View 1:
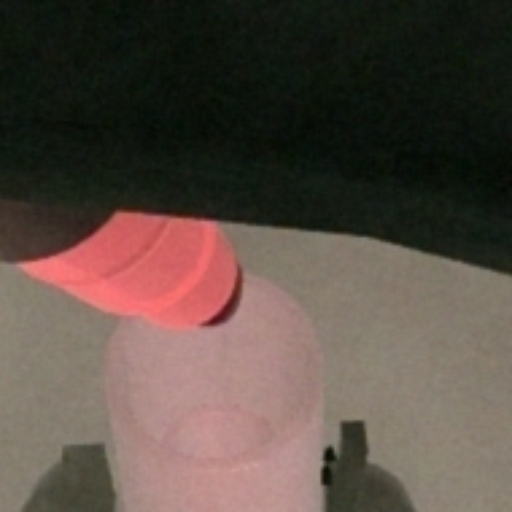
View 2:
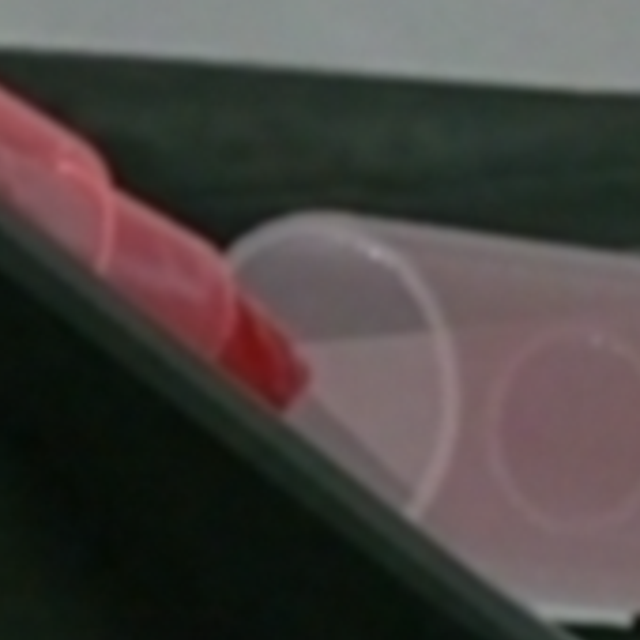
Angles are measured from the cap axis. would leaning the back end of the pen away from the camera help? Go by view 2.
no

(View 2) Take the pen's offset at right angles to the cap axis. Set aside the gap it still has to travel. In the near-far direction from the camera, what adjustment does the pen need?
Move it farther from the camera.

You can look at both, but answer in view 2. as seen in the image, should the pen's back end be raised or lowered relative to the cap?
it should be lowered.

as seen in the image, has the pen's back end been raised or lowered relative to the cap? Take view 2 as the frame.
it's been raised.

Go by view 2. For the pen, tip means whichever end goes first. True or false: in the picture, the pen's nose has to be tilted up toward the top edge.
True
